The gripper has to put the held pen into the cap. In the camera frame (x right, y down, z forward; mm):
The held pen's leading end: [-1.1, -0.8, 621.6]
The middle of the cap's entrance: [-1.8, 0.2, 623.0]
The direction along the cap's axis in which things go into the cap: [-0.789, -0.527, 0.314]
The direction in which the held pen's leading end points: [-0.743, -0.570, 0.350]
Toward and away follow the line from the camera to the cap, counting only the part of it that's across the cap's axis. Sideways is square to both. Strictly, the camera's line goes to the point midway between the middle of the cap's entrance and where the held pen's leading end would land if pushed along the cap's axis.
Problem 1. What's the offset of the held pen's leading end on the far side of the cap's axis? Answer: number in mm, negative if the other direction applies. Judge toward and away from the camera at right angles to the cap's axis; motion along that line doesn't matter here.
-1.3
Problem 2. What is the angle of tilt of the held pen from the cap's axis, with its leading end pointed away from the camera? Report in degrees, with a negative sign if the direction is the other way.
2
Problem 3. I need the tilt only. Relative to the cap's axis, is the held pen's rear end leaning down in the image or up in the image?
Down
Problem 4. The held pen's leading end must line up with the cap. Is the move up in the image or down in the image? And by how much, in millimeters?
Down, 1.2 mm
